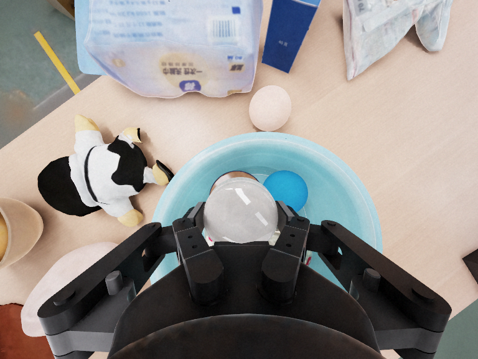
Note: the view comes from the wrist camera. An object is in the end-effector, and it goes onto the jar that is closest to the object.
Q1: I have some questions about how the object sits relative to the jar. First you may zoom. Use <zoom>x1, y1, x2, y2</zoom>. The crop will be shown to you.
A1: <zoom>190, 110, 330, 250</zoom>
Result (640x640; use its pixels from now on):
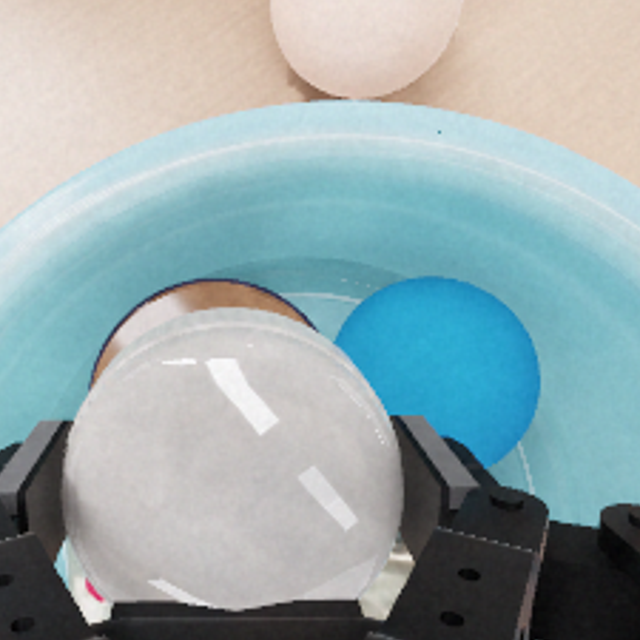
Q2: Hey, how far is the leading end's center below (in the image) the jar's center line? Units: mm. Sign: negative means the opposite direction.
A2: +9
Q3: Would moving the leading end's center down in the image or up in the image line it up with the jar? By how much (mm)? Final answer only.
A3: Up, 9 mm
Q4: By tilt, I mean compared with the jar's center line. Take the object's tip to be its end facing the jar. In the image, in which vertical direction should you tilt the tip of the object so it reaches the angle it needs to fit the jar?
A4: Down
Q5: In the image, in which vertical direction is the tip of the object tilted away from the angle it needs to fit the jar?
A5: Up
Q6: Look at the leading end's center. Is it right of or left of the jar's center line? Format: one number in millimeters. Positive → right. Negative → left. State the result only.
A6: +4
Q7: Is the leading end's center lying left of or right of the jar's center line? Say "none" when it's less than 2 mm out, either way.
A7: Right
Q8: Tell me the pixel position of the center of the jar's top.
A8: [214, 411]
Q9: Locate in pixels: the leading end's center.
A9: [231, 457]
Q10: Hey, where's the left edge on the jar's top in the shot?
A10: [87, 411]
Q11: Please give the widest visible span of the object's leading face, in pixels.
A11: 307 px
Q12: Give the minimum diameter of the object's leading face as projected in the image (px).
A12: 286 px
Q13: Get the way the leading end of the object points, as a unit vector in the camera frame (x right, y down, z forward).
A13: [0.00, -0.21, 0.98]
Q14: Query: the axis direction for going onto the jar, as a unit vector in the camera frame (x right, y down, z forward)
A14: [0.00, 0.02, 1.00]
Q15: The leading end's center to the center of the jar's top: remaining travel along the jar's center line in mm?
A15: Can't tell exactly from nearly end-on: about 3 to 20 mm. A look from the side would settle it.
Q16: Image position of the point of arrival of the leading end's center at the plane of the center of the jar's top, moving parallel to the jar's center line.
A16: [230, 448]
